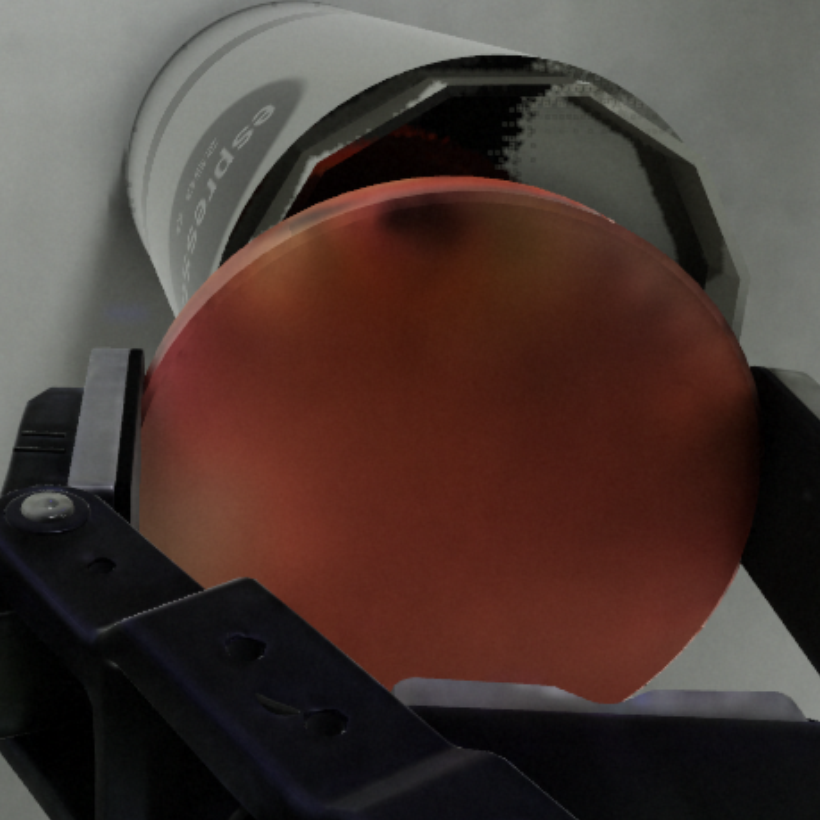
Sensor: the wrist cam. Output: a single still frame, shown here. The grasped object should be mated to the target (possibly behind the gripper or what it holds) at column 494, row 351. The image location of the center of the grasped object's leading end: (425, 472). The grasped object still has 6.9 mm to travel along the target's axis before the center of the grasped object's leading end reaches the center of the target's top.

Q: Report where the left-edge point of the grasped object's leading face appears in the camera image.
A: (126, 471)

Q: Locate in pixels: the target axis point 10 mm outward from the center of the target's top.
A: (524, 377)

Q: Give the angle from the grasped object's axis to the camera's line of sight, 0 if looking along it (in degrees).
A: 28

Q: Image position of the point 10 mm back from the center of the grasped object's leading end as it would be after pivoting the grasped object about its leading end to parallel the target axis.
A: (451, 505)

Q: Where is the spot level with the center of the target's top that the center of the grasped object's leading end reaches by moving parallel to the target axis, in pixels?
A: (409, 451)

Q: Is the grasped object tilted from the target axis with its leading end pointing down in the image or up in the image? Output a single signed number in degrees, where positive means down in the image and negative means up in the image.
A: -2

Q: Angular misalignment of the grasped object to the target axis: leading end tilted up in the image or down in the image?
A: up

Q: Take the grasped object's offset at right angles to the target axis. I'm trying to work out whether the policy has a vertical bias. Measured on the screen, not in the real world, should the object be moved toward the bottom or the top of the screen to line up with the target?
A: Top

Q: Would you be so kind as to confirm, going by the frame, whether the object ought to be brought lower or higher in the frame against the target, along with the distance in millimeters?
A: Higher, 13.4 mm
